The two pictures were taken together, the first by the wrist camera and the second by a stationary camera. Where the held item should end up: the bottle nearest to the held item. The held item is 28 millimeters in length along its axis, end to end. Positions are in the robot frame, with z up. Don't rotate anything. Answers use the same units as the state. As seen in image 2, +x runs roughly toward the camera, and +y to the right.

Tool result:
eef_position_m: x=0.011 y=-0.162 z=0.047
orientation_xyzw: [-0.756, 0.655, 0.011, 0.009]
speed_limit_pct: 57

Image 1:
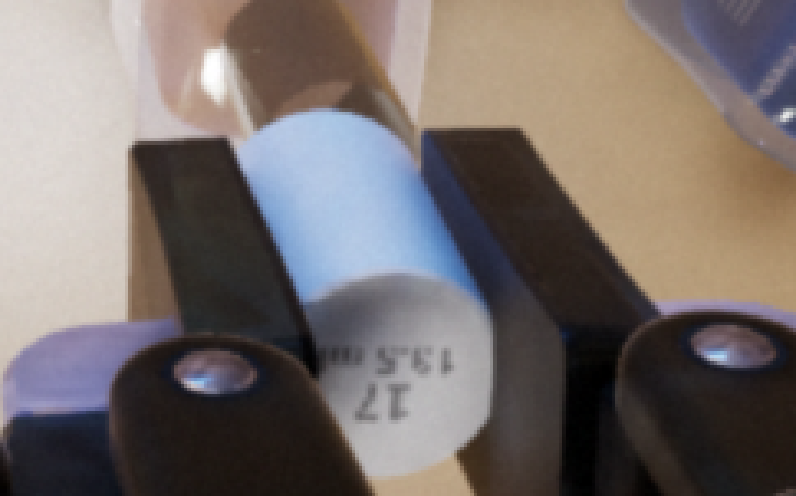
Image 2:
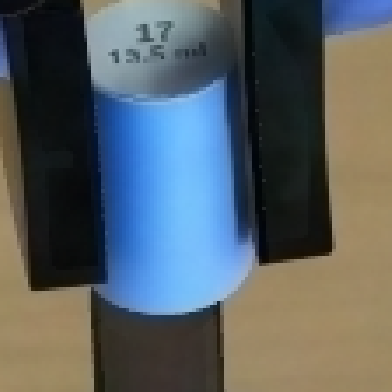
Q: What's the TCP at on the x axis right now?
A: 0.011
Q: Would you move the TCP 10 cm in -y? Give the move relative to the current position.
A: x=0.000 y=-0.100 z=0.000
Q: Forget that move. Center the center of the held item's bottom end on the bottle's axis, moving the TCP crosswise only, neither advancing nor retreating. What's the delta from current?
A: x=0.004 y=-0.001 z=0.000
